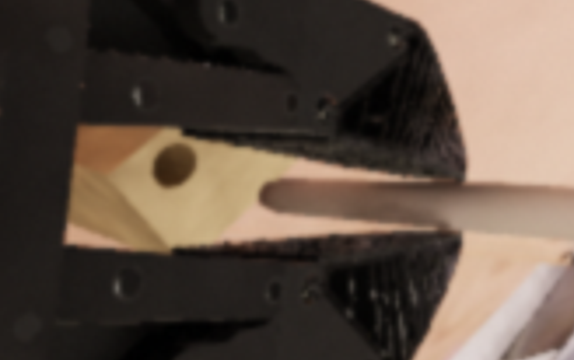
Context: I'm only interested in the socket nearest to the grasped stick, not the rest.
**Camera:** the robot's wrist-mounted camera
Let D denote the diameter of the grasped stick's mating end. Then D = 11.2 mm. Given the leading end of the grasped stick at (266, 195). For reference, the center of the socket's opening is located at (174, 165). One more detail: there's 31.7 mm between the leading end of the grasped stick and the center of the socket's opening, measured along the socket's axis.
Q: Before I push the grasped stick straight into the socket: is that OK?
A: Not yet. Swing the grasped stick's rear end 15° toward the bottom of the picture and 7° nearer to the camera, pivoting on its leading end. Shift the grasped stick 0.6 mm toward the bottom of the picture and 2.6 mm further from the camera. Then guide it straight in.
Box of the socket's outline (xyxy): [152, 143, 196, 187]
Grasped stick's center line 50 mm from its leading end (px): (466, 207)
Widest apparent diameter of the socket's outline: 50 px
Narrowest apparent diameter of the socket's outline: 39 px
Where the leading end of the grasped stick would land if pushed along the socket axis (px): (167, 160)
